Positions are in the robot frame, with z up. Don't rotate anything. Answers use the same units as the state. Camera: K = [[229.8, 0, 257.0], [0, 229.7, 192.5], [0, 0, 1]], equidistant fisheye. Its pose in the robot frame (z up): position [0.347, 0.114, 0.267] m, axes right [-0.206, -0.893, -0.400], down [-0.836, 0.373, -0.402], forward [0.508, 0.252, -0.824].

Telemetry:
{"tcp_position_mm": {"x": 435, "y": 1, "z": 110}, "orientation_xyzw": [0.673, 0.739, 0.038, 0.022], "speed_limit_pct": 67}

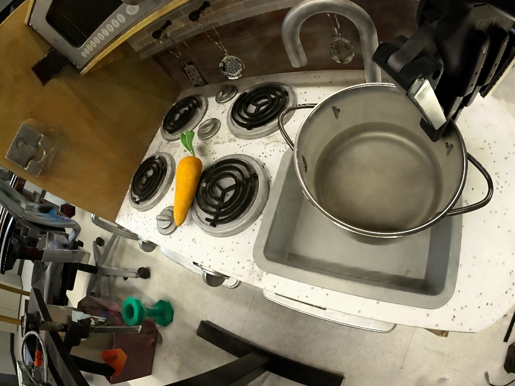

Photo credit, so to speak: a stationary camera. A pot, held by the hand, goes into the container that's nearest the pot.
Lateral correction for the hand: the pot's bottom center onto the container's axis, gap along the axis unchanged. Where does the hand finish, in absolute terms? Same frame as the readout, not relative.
{"x": 434, "y": 15, "z": 110}
